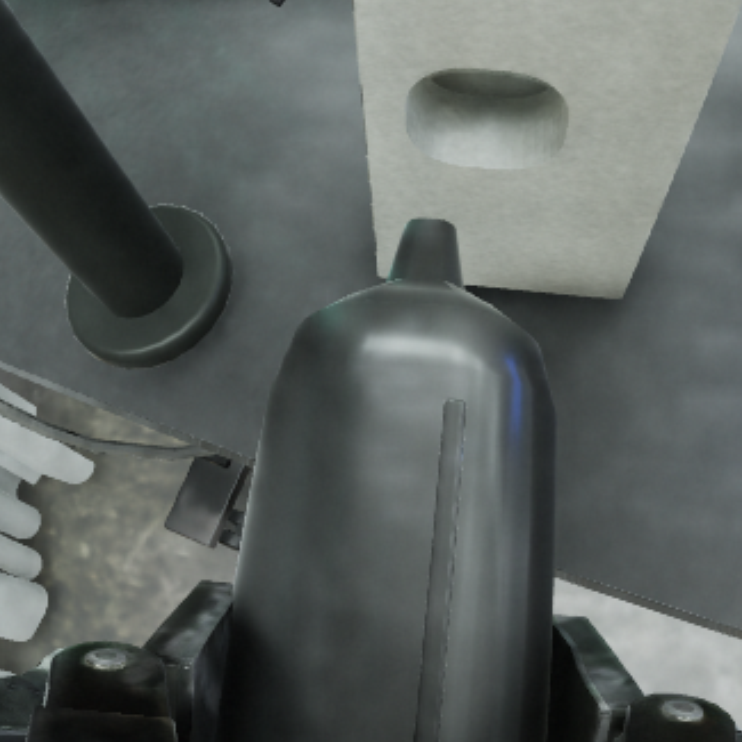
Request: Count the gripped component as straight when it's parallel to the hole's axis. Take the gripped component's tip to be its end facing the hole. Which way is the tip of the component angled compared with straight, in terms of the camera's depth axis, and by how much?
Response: Away from the camera, 3°

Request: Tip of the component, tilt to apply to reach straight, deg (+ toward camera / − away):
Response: 3°

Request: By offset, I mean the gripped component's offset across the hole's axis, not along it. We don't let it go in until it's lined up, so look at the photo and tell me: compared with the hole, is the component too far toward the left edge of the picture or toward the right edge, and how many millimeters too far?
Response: Toward the left edge, 8.5 mm

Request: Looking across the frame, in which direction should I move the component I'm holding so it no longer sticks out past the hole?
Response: To the right.

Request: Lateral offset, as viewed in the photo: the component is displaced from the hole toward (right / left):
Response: Left

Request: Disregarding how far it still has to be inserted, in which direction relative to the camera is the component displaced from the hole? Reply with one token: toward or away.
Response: toward
